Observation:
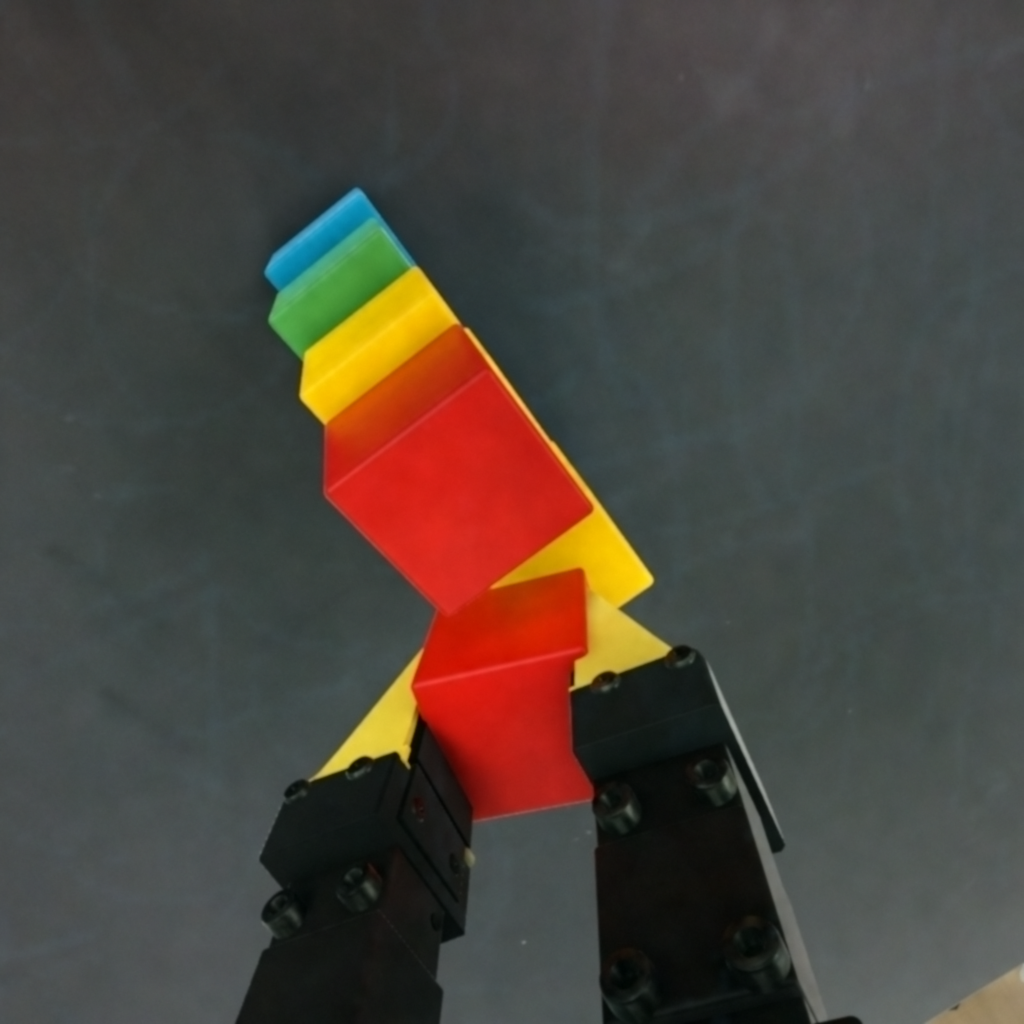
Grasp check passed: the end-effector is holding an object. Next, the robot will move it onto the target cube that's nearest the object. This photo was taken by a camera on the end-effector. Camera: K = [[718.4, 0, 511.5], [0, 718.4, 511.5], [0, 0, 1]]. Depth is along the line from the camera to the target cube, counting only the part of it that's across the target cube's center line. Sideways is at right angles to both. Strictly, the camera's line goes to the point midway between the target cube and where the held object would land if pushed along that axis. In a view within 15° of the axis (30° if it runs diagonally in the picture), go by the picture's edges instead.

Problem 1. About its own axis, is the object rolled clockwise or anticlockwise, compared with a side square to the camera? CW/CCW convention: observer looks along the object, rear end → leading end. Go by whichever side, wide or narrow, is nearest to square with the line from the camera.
Anticlockwise
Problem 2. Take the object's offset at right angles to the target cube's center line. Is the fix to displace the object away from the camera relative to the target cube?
No
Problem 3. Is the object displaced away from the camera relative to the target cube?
Yes
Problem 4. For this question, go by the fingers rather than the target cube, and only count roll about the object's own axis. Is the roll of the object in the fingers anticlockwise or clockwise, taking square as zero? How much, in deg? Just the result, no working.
Clockwise, 8°
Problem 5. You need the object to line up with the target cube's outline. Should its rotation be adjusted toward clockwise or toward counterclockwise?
It should be adjusted toward counterclockwise.
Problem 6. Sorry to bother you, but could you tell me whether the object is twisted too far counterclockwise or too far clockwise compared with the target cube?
Clockwise
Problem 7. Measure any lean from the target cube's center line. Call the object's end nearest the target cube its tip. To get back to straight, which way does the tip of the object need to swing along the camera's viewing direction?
Toward the camera
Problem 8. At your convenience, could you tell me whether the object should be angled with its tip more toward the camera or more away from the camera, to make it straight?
Toward
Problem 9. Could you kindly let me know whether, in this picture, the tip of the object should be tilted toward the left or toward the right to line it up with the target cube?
The tip should be tilted toward the left.
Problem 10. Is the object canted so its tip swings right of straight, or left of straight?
Right
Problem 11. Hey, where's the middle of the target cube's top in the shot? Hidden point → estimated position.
x=567, y=579
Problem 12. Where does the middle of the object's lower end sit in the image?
x=531, y=645
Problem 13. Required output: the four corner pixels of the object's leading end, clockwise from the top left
x=438, y=599, x=583, y=563, x=621, y=690, x=484, y=719
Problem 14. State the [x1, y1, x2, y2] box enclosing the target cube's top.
[470, 489, 657, 660]
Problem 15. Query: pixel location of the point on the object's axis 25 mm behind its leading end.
x=523, y=723
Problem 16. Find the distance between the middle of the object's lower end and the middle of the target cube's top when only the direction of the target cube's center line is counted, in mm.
11 mm
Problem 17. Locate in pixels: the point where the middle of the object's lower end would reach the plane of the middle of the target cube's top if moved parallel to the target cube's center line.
x=519, y=615
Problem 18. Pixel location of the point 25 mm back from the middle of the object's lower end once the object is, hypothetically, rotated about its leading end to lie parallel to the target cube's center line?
x=566, y=732
